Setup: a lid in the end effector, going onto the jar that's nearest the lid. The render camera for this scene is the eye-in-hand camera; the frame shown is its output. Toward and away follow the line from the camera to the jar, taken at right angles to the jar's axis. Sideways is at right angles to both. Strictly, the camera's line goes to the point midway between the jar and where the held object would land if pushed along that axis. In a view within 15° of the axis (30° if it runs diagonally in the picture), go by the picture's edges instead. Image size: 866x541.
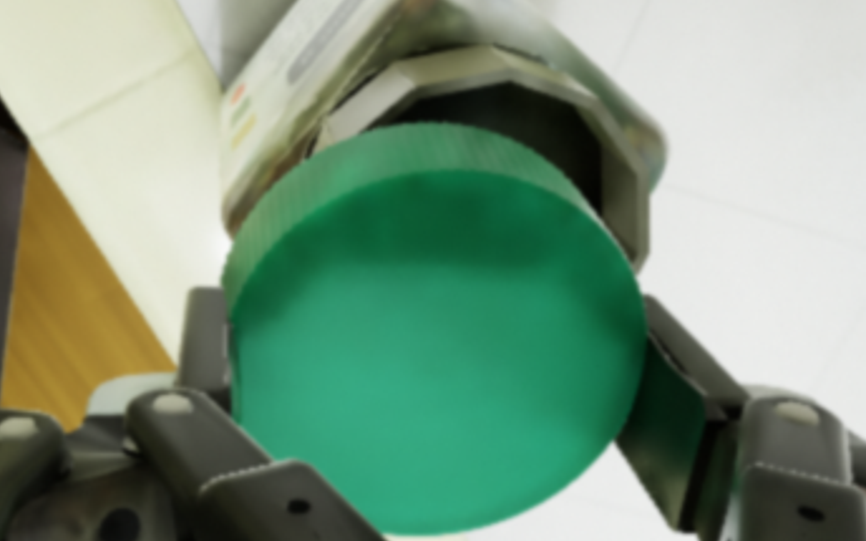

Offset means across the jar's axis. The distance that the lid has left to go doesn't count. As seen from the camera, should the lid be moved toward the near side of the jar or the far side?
near

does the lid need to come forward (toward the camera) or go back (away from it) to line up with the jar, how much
forward, 3 mm

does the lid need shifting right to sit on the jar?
yes

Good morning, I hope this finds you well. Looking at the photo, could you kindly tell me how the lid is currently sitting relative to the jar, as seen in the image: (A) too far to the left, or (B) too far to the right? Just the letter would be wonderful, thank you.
A
